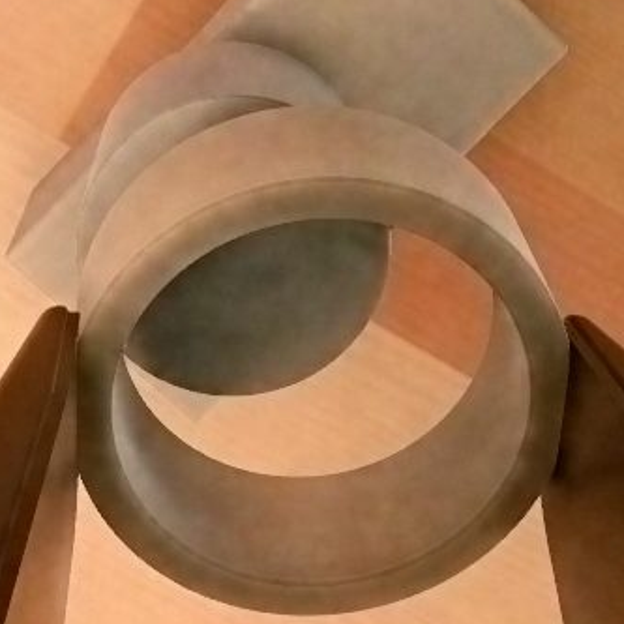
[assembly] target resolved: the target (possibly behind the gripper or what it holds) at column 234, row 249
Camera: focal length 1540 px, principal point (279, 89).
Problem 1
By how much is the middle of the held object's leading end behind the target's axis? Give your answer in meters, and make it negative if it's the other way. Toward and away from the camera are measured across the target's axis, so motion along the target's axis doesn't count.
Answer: +0.0050
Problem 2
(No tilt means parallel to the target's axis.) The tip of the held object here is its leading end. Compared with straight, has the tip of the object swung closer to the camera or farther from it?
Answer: closer
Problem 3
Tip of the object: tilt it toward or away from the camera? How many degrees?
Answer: Away, 9°
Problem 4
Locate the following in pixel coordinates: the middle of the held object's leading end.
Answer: (306, 316)
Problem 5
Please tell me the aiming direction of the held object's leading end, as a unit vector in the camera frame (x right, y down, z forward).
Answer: [-0.07, -0.35, 0.93]
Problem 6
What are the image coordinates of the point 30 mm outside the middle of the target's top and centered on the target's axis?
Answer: (241, 376)
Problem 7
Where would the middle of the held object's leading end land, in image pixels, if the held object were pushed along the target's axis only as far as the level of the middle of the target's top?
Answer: (302, 293)
